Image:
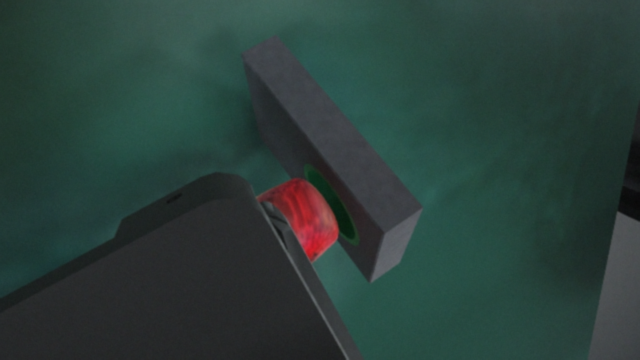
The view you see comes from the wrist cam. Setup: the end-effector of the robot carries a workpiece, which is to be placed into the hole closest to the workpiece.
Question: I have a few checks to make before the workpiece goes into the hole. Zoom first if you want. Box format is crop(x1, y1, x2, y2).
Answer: crop(270, 100, 440, 270)
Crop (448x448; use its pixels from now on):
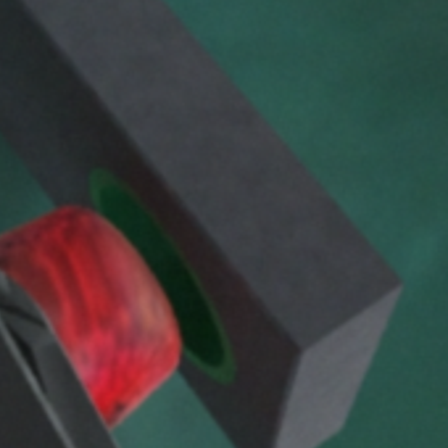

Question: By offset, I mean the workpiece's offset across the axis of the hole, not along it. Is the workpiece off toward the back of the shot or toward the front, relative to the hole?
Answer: Toward the front

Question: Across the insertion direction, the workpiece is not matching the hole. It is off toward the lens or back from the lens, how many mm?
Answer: Toward the lens, 14.7 mm.

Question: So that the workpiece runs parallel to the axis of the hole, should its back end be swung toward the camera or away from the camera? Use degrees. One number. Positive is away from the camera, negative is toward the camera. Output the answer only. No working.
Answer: 5

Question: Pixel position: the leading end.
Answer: [129, 281]

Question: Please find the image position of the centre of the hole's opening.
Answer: [159, 276]

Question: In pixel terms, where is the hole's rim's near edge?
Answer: [182, 262]

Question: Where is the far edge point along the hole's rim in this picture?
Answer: [140, 288]

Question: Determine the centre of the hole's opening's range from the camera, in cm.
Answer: 19.6 cm

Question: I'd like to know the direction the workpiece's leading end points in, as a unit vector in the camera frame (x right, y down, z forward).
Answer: [0.79, -0.52, 0.32]

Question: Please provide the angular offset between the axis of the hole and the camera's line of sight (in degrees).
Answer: 77°

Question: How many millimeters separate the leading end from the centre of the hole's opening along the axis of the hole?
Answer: 7.4 mm

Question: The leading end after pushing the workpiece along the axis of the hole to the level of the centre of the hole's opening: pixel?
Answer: [174, 252]

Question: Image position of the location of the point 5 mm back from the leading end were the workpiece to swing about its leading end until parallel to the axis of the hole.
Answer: [98, 300]

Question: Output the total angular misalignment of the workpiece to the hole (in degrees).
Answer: 5°
